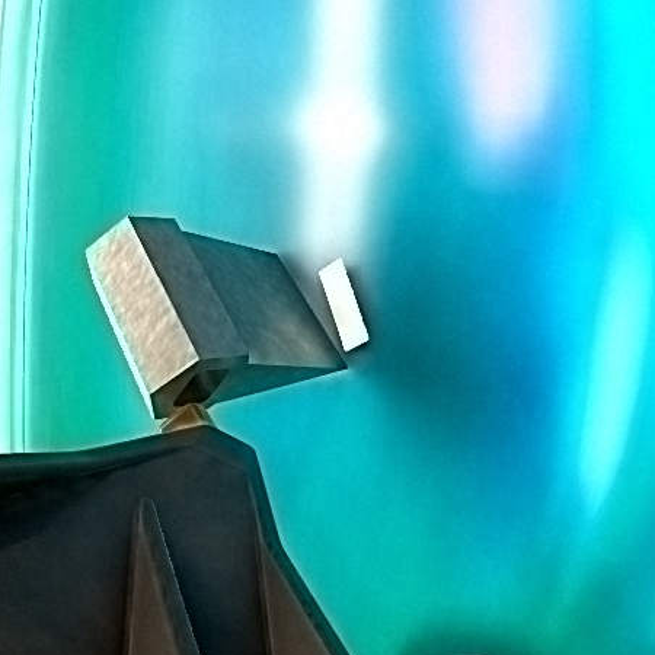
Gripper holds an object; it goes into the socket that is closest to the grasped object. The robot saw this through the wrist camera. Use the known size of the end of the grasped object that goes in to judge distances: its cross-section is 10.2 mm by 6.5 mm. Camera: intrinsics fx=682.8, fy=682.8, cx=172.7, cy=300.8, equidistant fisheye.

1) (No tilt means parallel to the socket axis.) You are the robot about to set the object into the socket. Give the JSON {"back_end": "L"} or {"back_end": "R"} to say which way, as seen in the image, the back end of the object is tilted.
{"back_end": "R"}
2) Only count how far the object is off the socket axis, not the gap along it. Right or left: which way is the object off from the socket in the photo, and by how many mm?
Left, 6.4 mm
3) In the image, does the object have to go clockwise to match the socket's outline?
No.
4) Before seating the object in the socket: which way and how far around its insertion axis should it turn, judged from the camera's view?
counterclockwise 35°
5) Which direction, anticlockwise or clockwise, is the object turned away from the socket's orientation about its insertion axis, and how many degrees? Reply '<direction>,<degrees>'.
clockwise,35
